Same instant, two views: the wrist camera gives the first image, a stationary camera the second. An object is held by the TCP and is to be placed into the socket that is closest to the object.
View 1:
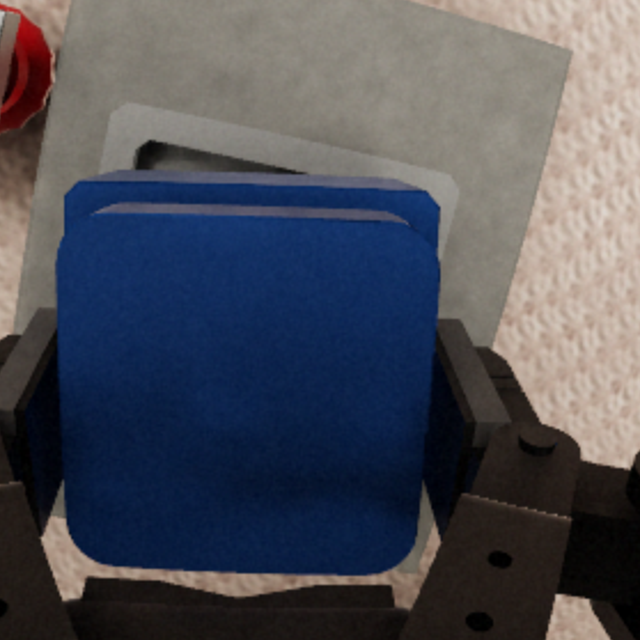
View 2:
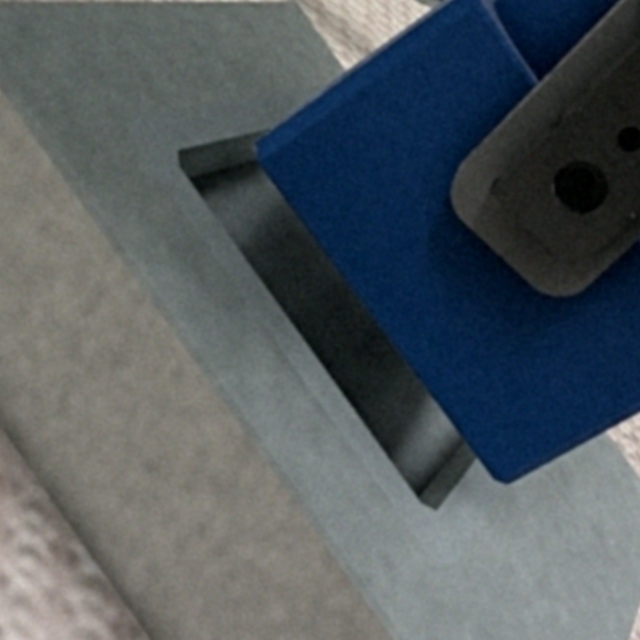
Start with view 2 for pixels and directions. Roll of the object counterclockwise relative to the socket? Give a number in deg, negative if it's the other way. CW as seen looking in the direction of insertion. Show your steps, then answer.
Across its leading end, its midline runs from [299, 107] to [517, 406]
Matched to the socket, that would run from [310, 103] to [512, 419]
So it's rolled about 11° counterclockwise
Final answer: 11

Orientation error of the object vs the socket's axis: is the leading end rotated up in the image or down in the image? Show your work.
Leading end at [411, 261]
10 mm back along its center line: [461, 229]
If it were straight, that would be at [458, 226]
The difference has a component of 3.8 px down in the image
At about 6.28 px/mm, that's 3.8 / 6.28 = 0.6 mm
Its tail end leans asin(0.6 / 10) = 3° that way, so its leading end points up in the image
Final answer: up

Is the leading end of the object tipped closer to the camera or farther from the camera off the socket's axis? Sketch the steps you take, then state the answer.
Leading end at [411, 261]
10 mm back along its center line: [461, 229]
If it were straight, that would be at [458, 226]
The difference has a component of 1.7 px farther from the camera
At about 2.13 px/mm, that's 1.7 / 2.13 = 0.8 mm
Its tail end leans asin(0.8 / 10) = 5° that way, so its leading end points closer to the camera
Final answer: closer
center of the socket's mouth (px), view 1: [251, 314]
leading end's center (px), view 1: [251, 323]
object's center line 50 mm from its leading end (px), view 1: [243, 402]
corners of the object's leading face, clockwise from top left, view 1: [108, 169], [404, 178], [385, 465], [110, 456]
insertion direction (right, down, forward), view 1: [-0.07, -0.27, 0.96]
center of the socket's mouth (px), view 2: [376, 285]
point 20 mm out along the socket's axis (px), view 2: [469, 216]
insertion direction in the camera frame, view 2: [-0.74, 0.54, 0.40]
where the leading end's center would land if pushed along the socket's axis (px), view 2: [378, 285]
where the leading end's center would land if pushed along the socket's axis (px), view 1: [249, 313]
